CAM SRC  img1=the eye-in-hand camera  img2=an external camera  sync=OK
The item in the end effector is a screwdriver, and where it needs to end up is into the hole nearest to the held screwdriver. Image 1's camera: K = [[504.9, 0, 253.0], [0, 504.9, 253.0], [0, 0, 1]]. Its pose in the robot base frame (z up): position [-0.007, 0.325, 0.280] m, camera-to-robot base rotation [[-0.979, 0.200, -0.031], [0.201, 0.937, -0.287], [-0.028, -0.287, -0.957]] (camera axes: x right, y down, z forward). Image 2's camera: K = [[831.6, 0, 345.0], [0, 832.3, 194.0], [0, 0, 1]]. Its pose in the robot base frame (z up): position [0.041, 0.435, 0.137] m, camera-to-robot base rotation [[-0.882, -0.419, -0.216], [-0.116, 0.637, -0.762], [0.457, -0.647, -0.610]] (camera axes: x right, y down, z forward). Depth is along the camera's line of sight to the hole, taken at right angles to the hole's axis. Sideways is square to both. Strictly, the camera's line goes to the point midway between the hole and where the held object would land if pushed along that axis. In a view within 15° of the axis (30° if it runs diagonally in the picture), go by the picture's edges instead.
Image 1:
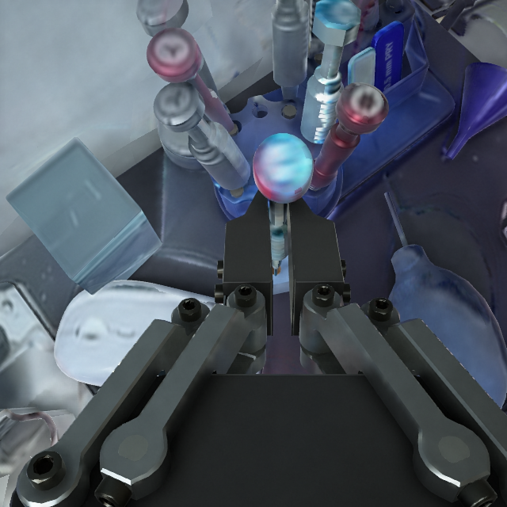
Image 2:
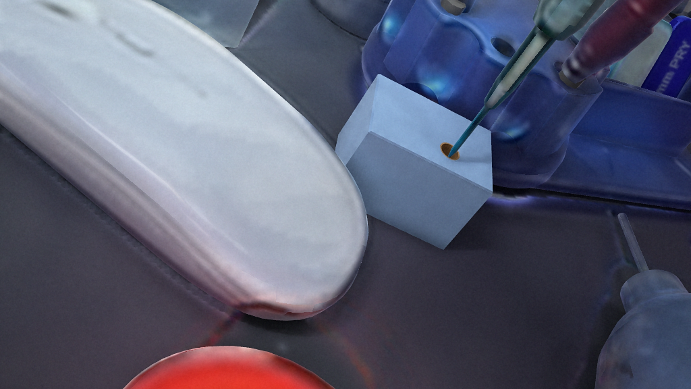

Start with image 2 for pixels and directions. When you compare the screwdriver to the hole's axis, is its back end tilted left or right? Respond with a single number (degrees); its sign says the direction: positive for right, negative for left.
-1
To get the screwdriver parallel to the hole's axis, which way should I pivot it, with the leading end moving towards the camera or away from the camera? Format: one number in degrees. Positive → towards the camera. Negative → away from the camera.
-1
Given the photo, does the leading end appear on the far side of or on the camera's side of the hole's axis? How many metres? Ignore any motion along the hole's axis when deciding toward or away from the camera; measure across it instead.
0.0036 m to the camera's side
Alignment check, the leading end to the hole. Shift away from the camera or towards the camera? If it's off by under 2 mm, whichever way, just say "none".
away
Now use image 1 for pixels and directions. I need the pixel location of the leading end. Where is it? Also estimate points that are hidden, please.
(275, 275)
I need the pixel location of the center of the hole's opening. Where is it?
(275, 269)
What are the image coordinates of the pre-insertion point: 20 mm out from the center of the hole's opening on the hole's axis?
(275, 258)
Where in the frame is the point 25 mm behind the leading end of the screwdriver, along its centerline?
(275, 261)
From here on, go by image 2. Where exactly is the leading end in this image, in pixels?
(448, 156)
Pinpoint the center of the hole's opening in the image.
(449, 151)
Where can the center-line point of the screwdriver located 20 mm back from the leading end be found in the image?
(492, 100)
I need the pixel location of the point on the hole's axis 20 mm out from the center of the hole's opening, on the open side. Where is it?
(493, 96)
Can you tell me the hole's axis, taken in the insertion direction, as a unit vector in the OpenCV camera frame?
[-0.46, 0.65, 0.61]
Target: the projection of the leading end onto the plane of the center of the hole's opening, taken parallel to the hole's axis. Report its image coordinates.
(447, 158)
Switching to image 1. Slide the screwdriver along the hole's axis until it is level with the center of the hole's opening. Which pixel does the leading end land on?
(275, 275)
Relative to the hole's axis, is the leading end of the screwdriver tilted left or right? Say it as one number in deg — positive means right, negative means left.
0
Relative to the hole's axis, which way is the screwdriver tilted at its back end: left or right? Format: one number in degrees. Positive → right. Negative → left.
0
